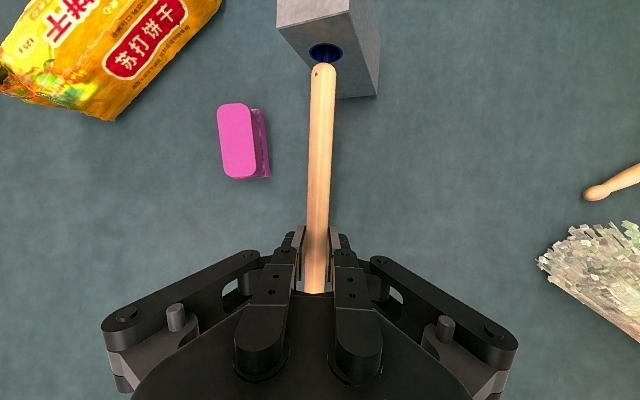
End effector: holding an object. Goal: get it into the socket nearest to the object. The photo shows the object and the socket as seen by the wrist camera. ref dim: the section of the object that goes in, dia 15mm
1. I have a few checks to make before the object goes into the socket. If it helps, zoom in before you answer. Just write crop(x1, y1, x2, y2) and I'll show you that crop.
crop(230, 0, 430, 200)
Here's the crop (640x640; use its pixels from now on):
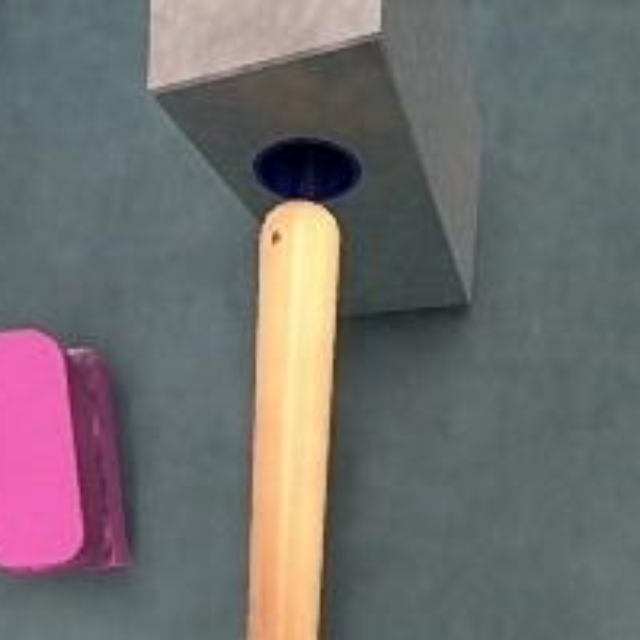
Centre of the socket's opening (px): (307, 172)
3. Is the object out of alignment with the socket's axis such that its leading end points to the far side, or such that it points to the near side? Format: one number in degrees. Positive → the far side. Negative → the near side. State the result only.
-7
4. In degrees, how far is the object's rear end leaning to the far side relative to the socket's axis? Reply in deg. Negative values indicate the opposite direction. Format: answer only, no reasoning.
7
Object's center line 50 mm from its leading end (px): (289, 479)
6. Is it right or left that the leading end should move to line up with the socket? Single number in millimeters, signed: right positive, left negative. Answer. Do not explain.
0.7
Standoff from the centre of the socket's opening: 10.9 mm
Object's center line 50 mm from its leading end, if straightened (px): (288, 477)
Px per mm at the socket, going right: 5.0
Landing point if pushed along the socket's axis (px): (304, 143)
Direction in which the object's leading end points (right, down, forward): [0.05, -0.97, -0.23]
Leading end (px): (301, 206)
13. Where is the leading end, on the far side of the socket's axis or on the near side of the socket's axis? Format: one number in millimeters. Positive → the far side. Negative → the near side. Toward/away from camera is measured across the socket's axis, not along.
-9.0
